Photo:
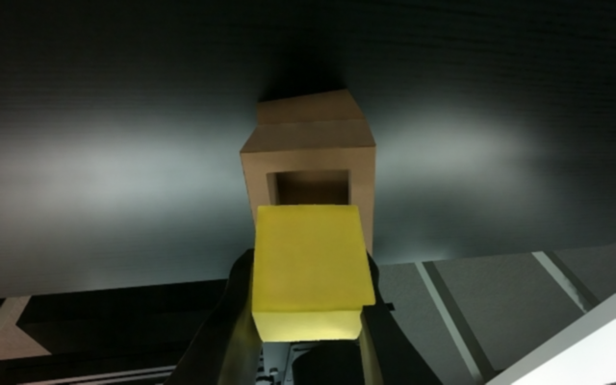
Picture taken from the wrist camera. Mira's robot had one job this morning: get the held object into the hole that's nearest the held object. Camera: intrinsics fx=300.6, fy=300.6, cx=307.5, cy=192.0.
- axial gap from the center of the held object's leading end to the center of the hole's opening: 27.7 mm
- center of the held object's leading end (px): (306, 230)
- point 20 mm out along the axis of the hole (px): (308, 232)
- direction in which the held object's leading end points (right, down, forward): [-0.02, -0.78, 0.62]
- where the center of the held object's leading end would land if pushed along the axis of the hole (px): (310, 194)
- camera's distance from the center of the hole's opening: 14.2 cm
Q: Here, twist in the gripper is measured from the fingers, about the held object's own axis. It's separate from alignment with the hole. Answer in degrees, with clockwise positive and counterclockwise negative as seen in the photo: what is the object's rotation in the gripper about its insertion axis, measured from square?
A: +5°
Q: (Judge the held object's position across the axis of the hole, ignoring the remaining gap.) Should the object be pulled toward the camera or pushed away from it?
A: pushed
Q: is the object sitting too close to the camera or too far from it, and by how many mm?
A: too close to the camera, 6.8 mm
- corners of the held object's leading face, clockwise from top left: (257, 203), (358, 203), (345, 250), (265, 251)
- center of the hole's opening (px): (310, 206)
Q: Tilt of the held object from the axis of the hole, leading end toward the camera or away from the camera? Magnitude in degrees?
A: toward, 22°
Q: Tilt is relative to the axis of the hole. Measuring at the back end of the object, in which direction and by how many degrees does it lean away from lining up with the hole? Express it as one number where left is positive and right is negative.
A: -6°
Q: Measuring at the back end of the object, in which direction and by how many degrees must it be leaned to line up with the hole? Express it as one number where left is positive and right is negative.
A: +6°
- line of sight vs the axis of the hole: 32°
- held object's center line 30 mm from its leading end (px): (309, 311)
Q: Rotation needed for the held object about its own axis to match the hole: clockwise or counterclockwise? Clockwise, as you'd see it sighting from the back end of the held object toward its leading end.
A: counterclockwise
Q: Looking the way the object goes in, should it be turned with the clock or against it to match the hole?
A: Against it
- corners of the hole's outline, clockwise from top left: (265, 171), (351, 168), (351, 237), (275, 239)
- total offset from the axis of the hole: 6.8 mm
